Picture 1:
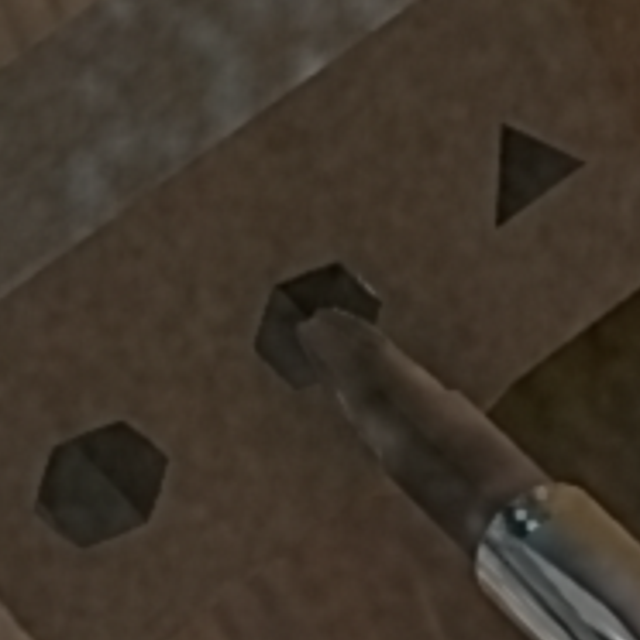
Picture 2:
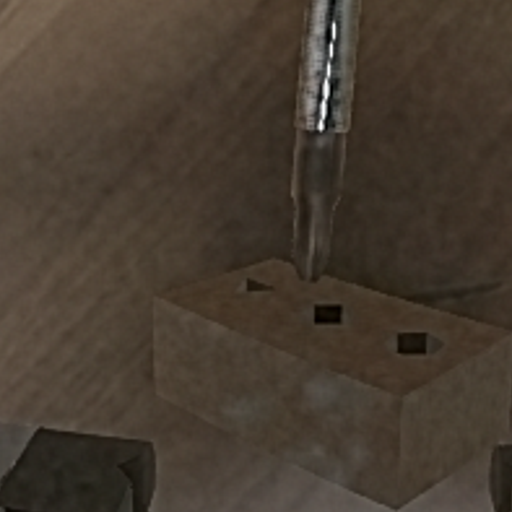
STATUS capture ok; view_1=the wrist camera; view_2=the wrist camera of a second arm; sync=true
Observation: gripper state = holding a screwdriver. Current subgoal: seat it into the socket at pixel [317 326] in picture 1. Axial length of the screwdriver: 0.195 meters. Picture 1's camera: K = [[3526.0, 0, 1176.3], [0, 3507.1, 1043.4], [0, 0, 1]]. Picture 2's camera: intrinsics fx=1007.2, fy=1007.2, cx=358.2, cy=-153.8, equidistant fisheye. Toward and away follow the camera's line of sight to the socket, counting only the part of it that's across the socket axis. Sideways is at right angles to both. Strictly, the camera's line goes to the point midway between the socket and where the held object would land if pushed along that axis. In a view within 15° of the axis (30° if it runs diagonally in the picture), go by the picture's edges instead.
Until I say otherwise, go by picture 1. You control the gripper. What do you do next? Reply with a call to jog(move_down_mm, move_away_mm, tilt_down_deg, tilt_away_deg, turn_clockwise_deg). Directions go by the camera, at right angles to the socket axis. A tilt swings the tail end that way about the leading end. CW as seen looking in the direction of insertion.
jog(-0.2, 6.7, 0, -6, 0)
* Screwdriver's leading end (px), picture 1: (313,326)
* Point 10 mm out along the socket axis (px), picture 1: (392,397)
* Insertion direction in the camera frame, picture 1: [-0.61, -0.57, 0.55]
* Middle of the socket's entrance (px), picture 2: (328,314)
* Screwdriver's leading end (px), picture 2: (308,281)
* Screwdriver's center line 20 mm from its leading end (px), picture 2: (319,156)
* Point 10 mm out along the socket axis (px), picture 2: (329,258)
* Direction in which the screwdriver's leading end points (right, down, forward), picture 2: [-0.09, 0.98, -0.16]
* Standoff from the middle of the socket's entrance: 8.1 mm
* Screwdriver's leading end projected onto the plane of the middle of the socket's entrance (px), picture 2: (307,328)
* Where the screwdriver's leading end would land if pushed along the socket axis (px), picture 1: (252,268)
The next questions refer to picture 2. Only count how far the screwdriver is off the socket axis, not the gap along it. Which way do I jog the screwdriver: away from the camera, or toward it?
away
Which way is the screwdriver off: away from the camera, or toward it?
toward
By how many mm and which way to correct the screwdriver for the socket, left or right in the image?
3.2 mm right
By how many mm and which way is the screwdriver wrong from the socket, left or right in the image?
3.2 mm left
